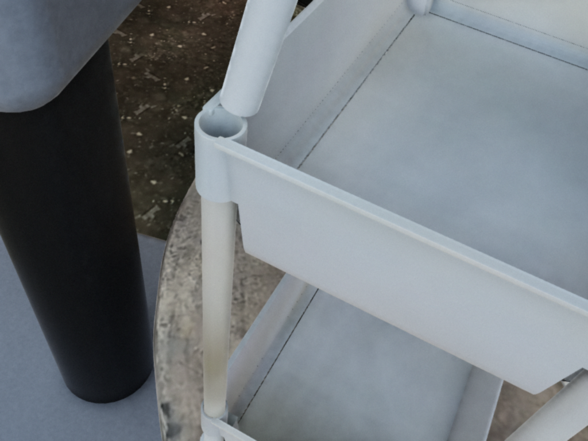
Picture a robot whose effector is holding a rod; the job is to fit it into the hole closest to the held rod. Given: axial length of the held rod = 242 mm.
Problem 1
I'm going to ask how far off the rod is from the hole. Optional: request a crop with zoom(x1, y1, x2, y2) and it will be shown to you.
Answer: zoom(140, 0, 340, 200)
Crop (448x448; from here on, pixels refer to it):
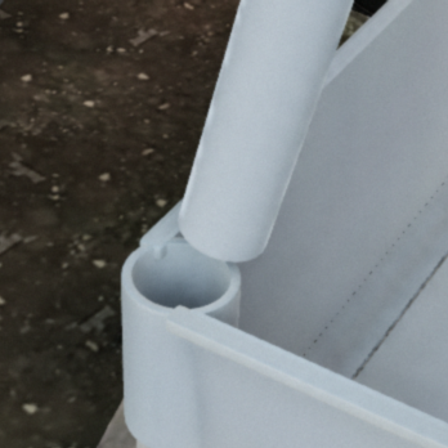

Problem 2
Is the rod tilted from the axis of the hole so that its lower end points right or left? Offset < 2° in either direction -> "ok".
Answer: Left

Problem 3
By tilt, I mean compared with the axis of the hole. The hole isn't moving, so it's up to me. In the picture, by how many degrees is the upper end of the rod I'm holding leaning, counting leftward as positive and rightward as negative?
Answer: -11.9°

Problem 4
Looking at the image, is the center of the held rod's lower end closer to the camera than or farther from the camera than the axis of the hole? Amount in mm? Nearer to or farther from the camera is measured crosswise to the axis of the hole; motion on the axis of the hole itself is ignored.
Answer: Farther, 7 mm

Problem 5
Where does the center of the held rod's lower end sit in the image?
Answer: (222, 231)

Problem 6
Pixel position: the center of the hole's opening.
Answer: (181, 275)

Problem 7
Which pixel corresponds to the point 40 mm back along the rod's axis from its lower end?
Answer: (295, 3)

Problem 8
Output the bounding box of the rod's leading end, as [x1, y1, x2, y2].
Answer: [177, 201, 266, 263]

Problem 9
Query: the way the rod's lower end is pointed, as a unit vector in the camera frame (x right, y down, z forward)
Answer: [-0.31, 0.62, 0.72]

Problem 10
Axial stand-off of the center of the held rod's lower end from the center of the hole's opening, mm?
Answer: 3 mm

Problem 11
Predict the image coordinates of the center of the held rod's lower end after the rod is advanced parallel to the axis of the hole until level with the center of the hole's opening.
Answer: (221, 245)

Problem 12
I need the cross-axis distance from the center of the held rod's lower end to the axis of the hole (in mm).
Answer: 10 mm
